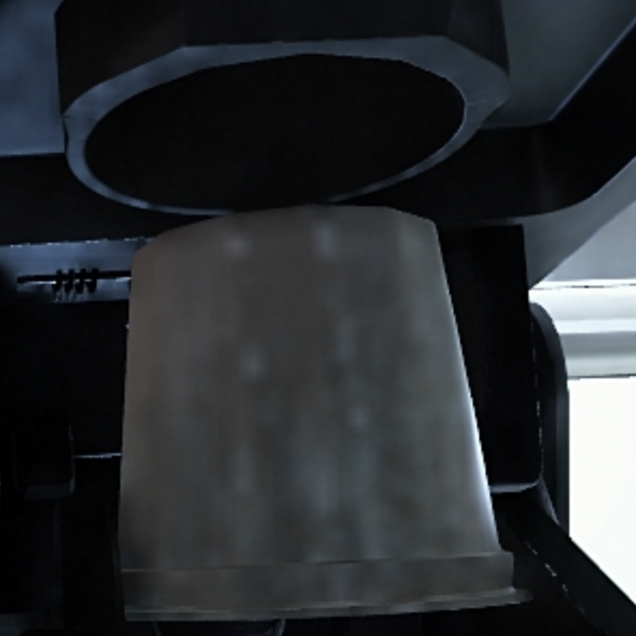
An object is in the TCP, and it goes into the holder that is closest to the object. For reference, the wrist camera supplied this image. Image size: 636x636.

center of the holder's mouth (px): (270, 139)
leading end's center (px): (282, 242)
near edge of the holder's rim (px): (260, 53)
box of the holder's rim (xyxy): [85, 49, 462, 207]
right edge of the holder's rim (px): (462, 110)
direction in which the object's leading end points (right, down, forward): [-0.05, -0.99, 0.09]
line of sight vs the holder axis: 67°
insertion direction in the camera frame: [-0.06, -0.98, 0.20]
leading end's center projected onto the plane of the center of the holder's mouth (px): (272, 141)
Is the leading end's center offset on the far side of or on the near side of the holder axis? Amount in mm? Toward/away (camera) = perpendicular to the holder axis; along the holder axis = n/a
0.9 mm to the far side
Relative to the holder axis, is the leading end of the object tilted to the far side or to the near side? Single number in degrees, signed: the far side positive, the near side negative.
-6
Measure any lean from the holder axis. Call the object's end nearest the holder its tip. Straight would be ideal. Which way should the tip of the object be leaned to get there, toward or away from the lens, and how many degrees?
Away from the lens, 6°
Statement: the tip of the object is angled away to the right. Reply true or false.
true
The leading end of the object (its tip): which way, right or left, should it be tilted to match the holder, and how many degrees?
Left, 2°
